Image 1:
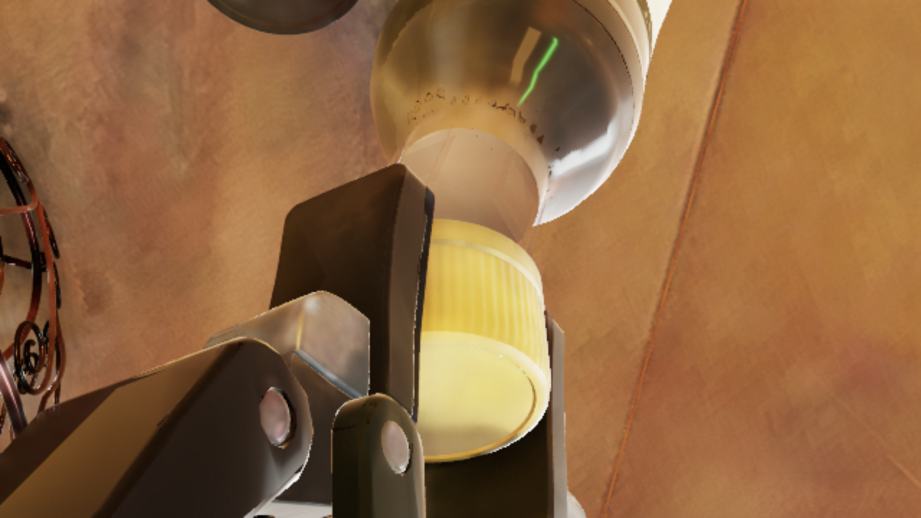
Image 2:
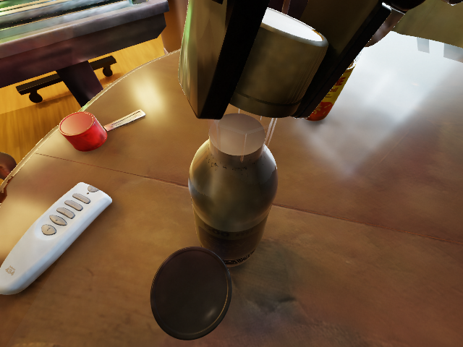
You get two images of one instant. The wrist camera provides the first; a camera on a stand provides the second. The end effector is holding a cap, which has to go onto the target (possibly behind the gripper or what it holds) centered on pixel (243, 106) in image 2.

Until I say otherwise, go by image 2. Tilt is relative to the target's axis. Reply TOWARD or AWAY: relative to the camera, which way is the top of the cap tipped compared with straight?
AWAY
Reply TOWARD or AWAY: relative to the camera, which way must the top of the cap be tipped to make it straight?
TOWARD
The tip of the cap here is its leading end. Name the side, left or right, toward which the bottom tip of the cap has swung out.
left
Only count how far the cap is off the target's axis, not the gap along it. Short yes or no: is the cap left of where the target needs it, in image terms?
No
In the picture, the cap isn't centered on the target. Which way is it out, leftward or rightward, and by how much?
Rightward, 2.3 mm
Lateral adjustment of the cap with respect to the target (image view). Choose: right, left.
Left
